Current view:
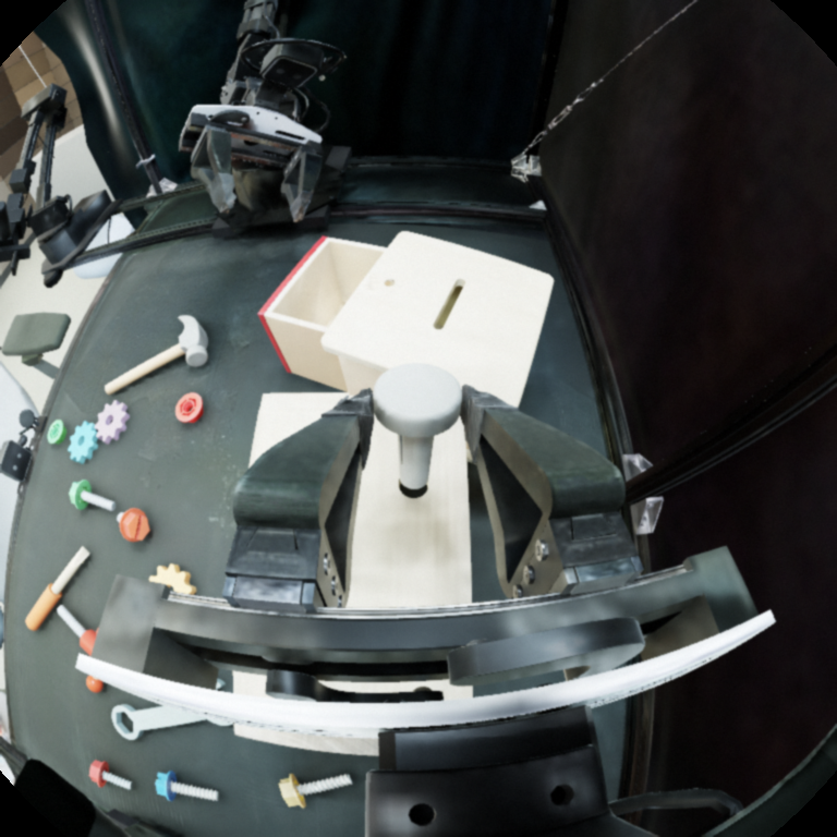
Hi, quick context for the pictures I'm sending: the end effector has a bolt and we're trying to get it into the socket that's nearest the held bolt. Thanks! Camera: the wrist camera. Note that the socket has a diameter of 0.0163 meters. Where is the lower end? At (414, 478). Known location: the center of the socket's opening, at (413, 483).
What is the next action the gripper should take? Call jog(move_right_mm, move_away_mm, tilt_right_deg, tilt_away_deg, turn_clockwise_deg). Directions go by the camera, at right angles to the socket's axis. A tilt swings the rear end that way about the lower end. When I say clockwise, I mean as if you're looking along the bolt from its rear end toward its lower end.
jog(-0.1, 4.0, -1, -20, 0)
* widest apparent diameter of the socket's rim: 30 px
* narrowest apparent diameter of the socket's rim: 29 px
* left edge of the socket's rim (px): (398, 483)
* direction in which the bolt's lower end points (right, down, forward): [-0.04, 0.72, 0.69]
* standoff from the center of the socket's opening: 23.5 mm
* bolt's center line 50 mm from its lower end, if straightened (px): (415, 437)
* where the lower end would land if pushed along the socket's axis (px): (413, 490)
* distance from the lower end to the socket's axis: 4.0 mm
